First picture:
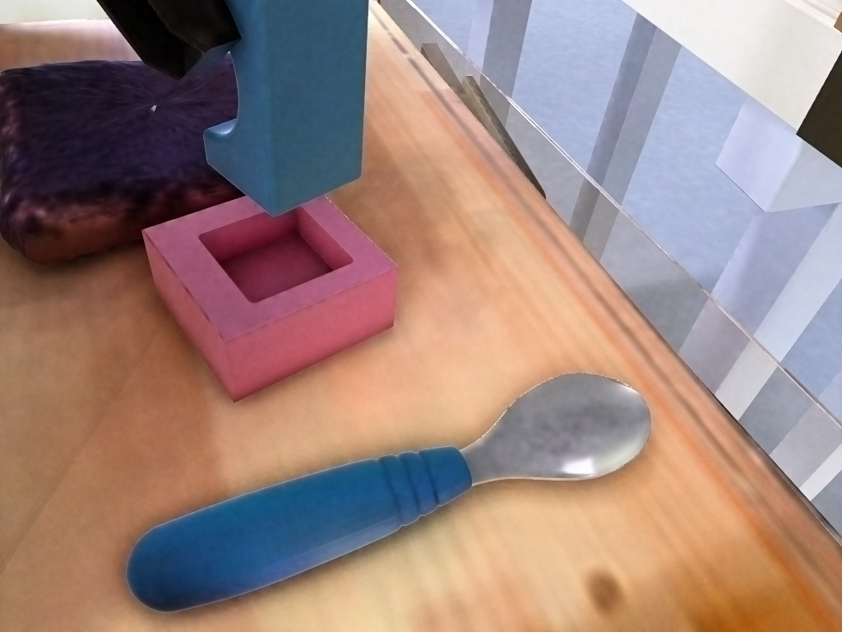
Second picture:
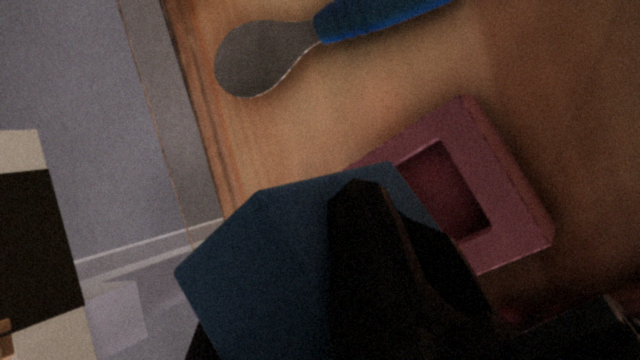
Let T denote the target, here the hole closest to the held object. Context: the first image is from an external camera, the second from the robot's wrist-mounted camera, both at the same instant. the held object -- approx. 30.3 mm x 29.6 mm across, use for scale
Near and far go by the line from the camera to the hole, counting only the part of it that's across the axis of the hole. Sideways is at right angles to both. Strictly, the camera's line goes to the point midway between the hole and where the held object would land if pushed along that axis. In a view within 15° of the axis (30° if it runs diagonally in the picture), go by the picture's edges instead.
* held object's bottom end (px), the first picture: (284, 171)
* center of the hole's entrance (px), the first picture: (275, 248)
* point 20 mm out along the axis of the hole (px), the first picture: (271, 191)
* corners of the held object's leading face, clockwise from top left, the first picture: (205, 164), (294, 129), (363, 179), (273, 221)
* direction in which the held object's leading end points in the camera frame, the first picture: [-0.10, 0.69, 0.72]
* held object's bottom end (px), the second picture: (383, 229)
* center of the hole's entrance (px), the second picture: (422, 205)
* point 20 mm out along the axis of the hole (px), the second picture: (401, 218)
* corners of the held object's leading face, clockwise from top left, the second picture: (321, 214), (390, 158), (456, 247), (376, 297)
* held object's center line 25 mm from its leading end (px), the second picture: (343, 252)
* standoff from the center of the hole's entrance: 24.3 mm
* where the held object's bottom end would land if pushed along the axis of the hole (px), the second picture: (411, 212)
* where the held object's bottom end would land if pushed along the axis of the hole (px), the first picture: (289, 242)
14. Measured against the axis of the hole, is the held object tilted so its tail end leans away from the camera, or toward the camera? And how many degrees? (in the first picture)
1° toward
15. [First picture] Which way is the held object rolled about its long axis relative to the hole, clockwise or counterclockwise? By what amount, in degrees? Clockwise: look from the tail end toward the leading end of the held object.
7° counterclockwise
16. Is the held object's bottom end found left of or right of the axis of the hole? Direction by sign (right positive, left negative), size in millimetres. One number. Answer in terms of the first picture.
4.0
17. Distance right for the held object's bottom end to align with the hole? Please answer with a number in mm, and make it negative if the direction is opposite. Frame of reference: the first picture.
-4.0
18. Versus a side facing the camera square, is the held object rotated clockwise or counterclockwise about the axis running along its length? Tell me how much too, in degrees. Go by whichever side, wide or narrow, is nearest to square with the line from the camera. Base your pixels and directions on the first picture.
35° counterclockwise
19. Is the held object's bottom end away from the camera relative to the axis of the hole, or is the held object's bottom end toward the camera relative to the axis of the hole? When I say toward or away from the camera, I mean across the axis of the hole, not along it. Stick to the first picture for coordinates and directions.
away
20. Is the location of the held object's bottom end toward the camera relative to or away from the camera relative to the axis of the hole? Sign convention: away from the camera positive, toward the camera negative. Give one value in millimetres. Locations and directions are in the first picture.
2.6
